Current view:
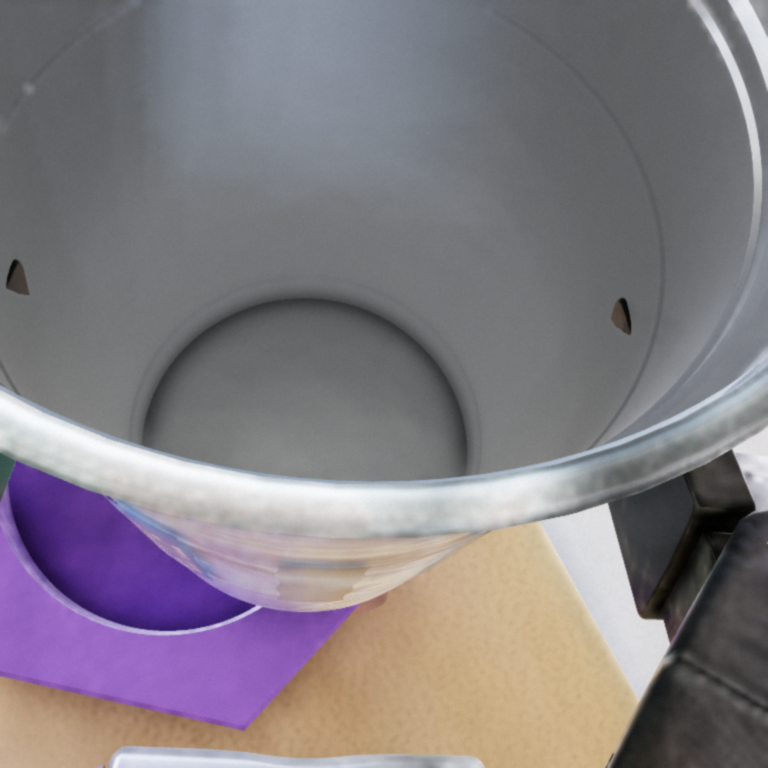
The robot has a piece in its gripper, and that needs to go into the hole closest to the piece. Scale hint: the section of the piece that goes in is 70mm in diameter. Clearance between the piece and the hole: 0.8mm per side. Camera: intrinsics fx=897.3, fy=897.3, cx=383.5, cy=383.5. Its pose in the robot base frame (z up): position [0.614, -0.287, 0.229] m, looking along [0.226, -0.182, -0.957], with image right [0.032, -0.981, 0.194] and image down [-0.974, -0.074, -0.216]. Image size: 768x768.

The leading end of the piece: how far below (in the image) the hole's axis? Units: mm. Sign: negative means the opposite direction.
-1.6
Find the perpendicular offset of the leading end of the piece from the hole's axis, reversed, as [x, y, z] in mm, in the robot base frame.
[-2.5, 26.3, 0.0]
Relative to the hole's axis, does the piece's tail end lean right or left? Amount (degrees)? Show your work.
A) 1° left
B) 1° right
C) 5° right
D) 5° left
Lower end at (307, 444)
50 mm back along its center line: (317, 335)
If it were straight, that would be at (345, 393)
The difference has a component of 27.6 px left
At about 6.6 px/mm, that's 27.6 / 6.6 = 4.2 mm
Its tail end leans asin(4.2 / 50) = 5° that way, so its lower end points right
So: D
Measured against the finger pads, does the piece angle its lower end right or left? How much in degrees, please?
left, 1°
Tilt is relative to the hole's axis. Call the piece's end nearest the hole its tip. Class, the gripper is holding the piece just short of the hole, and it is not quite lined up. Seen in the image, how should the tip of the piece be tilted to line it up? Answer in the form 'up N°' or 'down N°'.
up 11°
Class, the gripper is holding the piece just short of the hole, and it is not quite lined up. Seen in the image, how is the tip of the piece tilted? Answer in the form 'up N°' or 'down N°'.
down 11°
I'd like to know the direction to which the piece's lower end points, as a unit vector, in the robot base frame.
[-0.18, -0.09, -0.98]
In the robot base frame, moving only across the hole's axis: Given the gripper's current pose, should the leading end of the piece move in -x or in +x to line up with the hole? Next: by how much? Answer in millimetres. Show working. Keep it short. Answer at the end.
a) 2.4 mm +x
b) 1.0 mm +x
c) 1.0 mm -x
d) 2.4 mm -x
Move right ≈ -26.4 mm, along [0.03, -1.00, 0.00]
Move down in the image ≈ 1.6 mm, along [-1.00, -0.03, 0.00]
x: -26.4 × 0.03 + 1.6 × -1.0 = -2.4 mm
So: d
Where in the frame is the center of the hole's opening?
(175, 455)
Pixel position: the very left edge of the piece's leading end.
(138, 444)
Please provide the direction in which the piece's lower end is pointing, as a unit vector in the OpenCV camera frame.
[-0.11, 0.39, 0.91]
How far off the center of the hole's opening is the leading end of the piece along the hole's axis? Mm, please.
Can't tell exactly when looking along the axis: roughly 0 to 17 mm. A side view would help.
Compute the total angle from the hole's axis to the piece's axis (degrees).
12°
